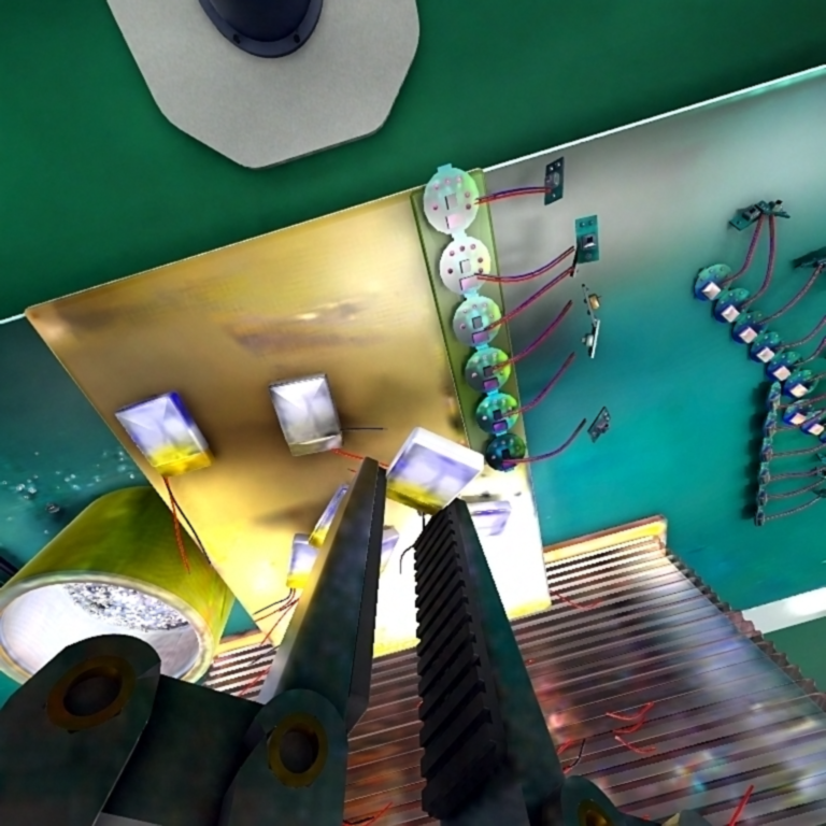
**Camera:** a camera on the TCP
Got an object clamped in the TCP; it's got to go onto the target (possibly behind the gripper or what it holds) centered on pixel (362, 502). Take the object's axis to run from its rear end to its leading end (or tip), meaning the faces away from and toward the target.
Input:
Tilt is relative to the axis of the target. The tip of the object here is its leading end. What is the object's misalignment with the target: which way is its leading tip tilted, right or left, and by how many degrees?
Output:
Right, 16.7 degrees

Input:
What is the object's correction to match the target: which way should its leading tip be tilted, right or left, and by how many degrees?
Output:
Left, 16.7 degrees

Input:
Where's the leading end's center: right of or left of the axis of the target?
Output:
right

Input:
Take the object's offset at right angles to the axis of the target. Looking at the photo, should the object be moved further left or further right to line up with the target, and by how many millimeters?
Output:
Further left, 23 mm

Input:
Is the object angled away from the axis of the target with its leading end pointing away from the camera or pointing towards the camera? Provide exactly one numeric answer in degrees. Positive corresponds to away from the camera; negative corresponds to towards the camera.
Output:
-17.2

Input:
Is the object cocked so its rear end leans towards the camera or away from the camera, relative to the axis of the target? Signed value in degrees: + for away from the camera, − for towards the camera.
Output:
+17.2

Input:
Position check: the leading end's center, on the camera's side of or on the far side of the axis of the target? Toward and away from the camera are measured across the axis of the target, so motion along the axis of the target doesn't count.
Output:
camera's side

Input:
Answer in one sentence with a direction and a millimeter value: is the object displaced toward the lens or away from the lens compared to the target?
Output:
It is displaced 15 mm toward the lens.

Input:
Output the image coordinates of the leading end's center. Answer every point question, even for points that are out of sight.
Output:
(425, 518)

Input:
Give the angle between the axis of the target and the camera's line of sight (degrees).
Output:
38.8

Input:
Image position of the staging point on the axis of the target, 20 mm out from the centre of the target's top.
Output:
(362, 536)

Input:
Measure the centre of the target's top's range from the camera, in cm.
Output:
16.0 cm

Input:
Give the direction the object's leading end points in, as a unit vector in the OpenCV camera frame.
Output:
[0.17, -0.67, 0.72]

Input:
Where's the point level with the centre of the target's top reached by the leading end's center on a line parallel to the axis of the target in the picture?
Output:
(414, 467)

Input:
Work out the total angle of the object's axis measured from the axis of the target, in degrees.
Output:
23.8
